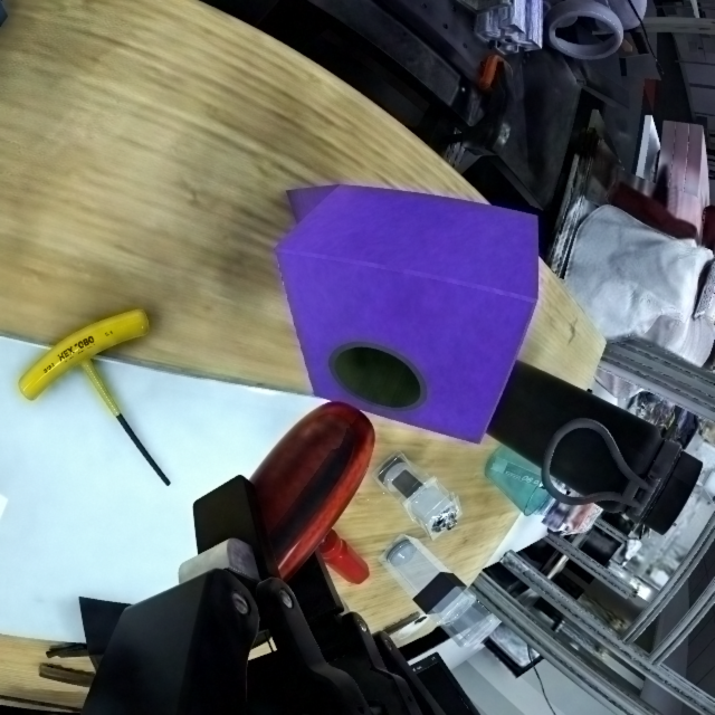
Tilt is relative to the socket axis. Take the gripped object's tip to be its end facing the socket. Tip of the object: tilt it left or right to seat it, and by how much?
Left by 9°
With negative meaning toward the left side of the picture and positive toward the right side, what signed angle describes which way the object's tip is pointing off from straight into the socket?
+9°
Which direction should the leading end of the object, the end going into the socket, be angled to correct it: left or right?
left
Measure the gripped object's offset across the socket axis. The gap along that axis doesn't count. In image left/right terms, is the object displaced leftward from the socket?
Yes
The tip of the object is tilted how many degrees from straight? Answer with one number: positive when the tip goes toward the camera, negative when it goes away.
+3°
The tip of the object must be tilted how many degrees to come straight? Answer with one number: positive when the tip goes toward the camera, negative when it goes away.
-3°
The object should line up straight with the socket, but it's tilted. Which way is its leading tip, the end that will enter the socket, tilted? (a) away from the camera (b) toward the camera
b
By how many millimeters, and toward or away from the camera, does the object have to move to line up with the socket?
6.1 mm toward the camera.
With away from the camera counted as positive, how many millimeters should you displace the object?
-6.1 mm
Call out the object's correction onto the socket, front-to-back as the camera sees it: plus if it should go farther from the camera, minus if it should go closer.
-6.1 mm
